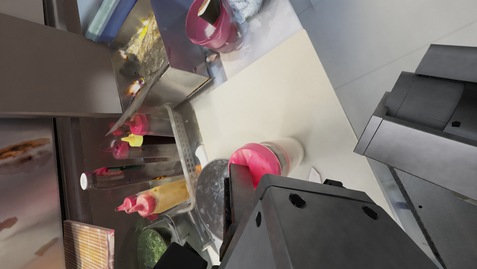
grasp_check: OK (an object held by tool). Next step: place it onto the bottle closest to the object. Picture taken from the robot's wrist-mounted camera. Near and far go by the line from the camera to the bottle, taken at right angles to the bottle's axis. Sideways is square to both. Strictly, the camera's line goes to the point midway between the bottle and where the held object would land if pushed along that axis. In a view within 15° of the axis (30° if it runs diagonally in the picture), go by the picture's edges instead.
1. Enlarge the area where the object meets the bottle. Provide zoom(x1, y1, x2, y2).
zoom(200, 110, 300, 210)
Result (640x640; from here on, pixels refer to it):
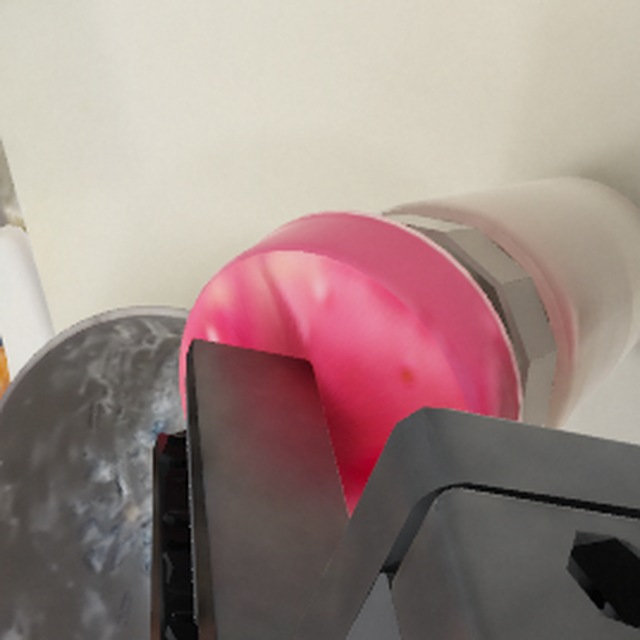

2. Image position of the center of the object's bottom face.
[362, 373]

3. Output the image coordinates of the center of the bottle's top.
[386, 363]

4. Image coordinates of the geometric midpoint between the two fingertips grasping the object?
[231, 410]

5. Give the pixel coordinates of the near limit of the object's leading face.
[506, 329]

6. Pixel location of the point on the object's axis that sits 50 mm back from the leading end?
[191, 494]

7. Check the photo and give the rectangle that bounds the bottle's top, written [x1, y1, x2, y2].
[263, 219, 525, 508]

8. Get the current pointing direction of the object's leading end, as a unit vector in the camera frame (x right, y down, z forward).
[0.58, -0.20, 0.79]

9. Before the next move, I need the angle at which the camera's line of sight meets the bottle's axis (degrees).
26°

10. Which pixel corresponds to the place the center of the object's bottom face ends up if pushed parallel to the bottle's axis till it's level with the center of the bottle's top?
[384, 365]

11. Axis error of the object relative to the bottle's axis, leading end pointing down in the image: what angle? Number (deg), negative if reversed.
-10

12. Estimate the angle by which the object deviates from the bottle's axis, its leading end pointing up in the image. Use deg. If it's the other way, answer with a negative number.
10

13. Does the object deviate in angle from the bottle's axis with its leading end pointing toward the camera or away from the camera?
toward

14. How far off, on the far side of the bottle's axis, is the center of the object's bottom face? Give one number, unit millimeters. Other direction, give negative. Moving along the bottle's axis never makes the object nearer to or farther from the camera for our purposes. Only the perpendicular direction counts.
0.6
